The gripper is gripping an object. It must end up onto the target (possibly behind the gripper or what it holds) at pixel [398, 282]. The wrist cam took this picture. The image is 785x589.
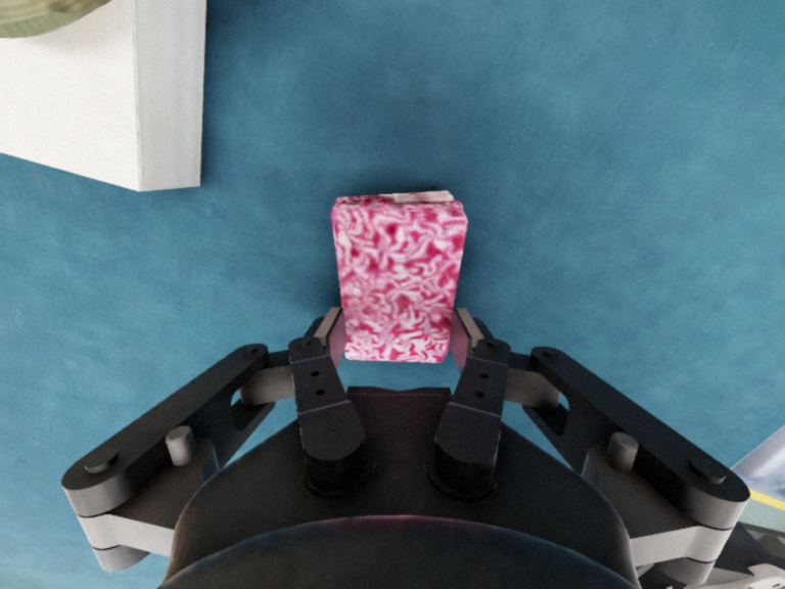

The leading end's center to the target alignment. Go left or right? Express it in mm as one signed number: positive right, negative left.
+0.2
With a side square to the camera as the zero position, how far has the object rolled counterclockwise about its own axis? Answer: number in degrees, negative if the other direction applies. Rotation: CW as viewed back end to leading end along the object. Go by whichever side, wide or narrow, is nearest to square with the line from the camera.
+1
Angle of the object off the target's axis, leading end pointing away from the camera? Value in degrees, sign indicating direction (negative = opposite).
-9
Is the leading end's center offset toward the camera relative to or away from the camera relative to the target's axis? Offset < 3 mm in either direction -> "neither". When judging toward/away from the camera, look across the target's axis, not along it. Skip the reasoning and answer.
neither
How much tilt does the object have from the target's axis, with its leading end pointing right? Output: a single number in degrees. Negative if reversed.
+2
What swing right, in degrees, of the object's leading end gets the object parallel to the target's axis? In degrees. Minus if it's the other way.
-2
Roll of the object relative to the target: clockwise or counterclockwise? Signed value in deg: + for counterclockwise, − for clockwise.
0
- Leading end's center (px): [398, 289]
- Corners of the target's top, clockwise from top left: [335, 199], [457, 195], [448, 349], [351, 352]
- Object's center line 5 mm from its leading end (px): [398, 294]
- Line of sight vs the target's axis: 21°
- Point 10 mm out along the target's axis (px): [398, 290]
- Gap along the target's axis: 7.8 mm
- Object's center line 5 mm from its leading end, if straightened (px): [398, 293]
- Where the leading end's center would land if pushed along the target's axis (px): [398, 283]
